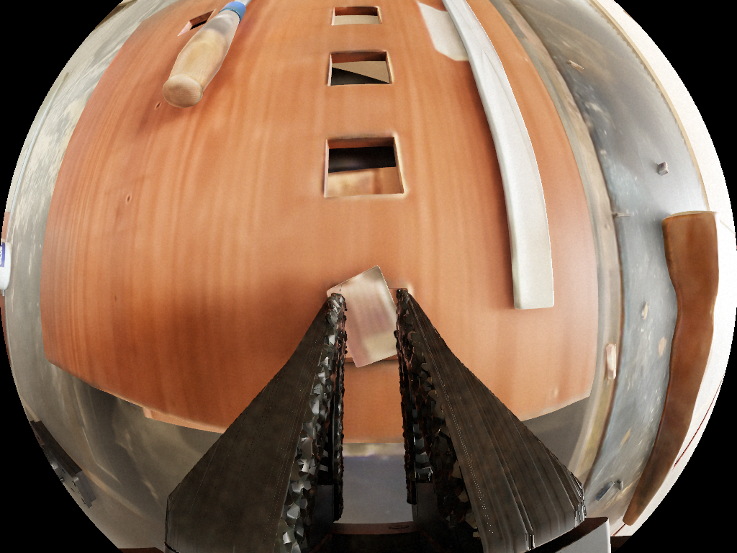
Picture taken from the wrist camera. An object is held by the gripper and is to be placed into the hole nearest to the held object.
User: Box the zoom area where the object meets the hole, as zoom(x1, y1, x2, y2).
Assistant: zoom(270, 220, 450, 400)
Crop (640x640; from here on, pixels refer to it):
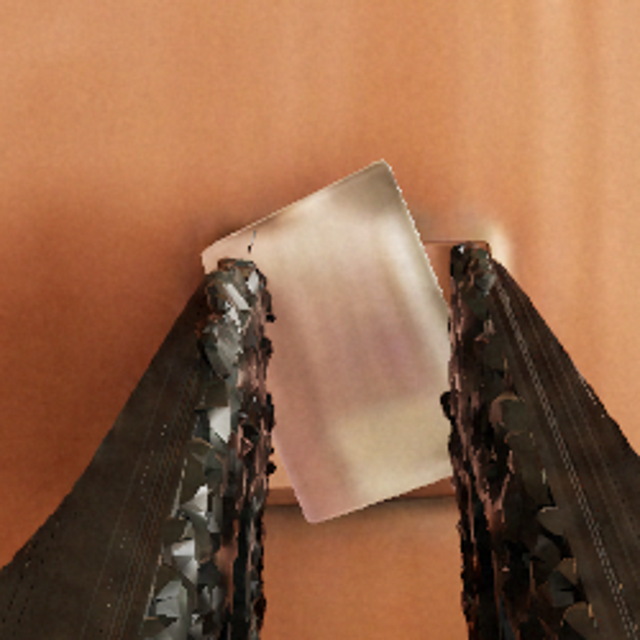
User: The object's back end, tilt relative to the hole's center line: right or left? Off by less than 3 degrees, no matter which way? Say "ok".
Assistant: ok
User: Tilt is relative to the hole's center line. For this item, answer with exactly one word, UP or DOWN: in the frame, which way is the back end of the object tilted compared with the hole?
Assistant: DOWN
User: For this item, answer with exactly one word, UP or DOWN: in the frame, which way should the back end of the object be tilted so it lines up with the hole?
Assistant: UP
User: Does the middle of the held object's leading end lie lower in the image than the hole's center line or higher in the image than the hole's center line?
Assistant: Higher
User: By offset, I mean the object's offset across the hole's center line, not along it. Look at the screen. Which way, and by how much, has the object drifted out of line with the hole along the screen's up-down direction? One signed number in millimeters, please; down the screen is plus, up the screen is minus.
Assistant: -4 mm
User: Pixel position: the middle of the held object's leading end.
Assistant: (348, 341)
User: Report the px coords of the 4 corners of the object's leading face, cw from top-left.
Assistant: (192, 237), (384, 157), (498, 436), (314, 508)
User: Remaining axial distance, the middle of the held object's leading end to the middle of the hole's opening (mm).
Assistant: Unclear from nearly end-on: about 2 to 13 mm. A side view would help.
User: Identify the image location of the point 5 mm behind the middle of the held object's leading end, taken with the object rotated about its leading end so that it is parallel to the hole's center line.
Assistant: (348, 345)
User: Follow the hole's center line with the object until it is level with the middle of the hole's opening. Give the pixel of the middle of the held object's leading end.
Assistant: (347, 335)
